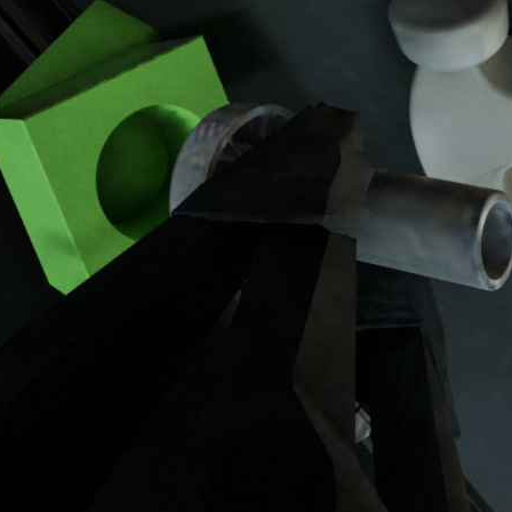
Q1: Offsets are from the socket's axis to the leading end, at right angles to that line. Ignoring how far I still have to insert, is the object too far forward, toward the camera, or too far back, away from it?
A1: It's too far forward.
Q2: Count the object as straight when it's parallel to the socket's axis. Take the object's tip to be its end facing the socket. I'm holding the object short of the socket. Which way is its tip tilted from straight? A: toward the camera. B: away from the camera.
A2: A
